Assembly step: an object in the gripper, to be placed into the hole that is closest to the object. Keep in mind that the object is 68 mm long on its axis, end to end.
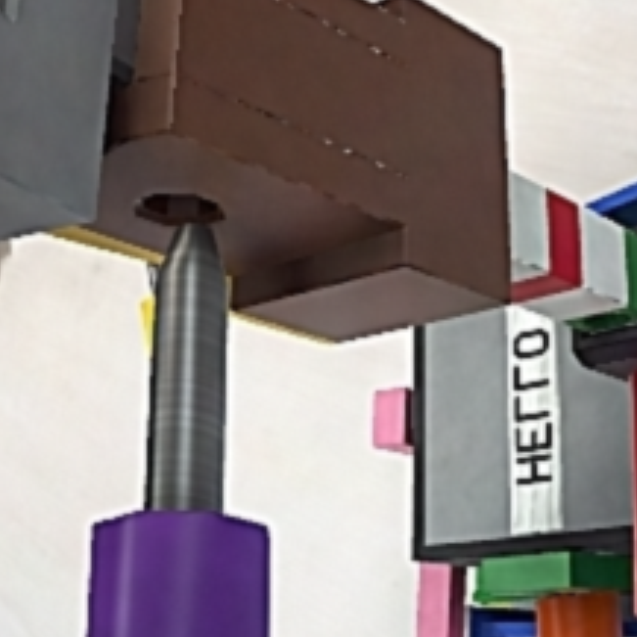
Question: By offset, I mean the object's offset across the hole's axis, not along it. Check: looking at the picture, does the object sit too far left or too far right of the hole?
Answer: Too far right
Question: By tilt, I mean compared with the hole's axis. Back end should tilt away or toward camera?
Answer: away
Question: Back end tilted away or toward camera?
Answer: toward
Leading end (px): (194, 230)
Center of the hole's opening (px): (178, 209)
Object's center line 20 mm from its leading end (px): (186, 425)
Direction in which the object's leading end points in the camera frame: [0.00, -0.85, 0.52]
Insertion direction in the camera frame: [0.03, -0.92, 0.38]
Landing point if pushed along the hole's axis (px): (195, 205)
